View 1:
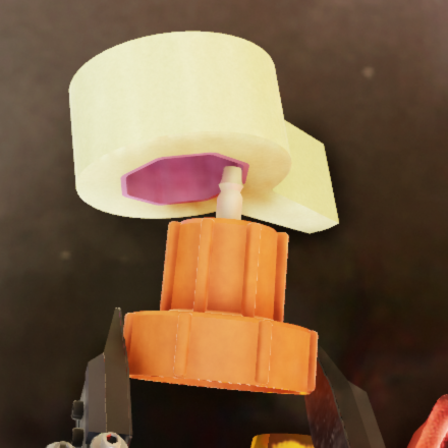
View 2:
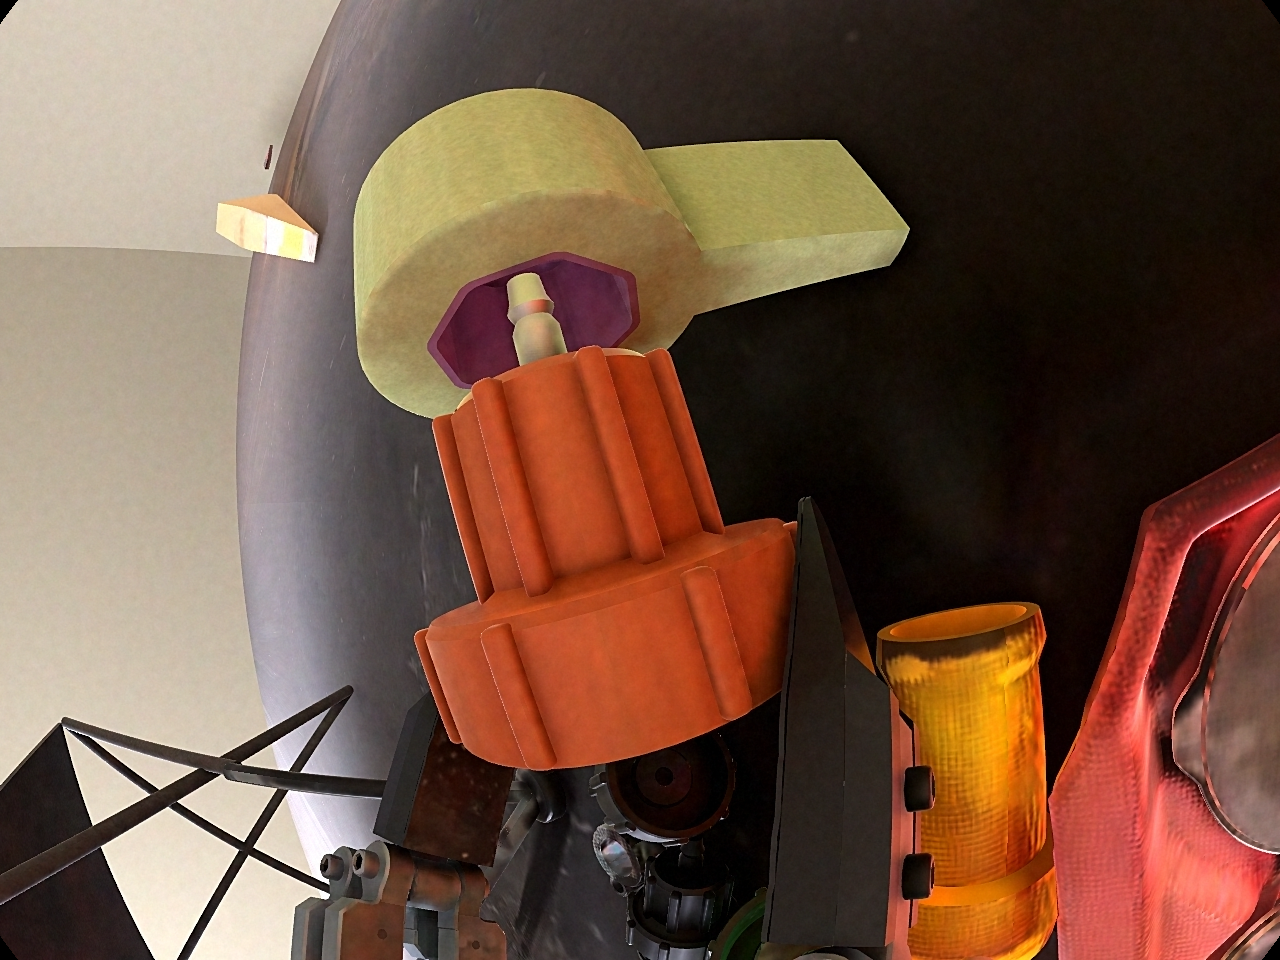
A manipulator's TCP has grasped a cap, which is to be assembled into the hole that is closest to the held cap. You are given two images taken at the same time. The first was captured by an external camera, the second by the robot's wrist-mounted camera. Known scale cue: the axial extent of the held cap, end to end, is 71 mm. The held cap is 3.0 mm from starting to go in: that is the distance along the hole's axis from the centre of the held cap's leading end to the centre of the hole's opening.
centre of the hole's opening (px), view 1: [184, 180]
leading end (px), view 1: [232, 168]
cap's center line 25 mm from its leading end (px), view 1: [226, 241]
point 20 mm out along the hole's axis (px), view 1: [191, 234]
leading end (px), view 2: [523, 281]
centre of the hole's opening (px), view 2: [538, 333]
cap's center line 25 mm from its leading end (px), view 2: [558, 412]
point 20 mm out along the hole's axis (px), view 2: [562, 412]
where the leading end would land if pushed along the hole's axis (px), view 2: [519, 269]
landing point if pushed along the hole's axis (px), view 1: [231, 160]
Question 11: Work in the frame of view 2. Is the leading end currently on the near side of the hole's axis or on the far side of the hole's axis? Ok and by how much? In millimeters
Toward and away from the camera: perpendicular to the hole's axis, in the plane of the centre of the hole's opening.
21 mm to the near side
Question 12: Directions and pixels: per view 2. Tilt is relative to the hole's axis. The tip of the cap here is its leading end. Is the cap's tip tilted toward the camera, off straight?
Yes.
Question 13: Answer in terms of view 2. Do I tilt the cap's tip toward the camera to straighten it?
No.
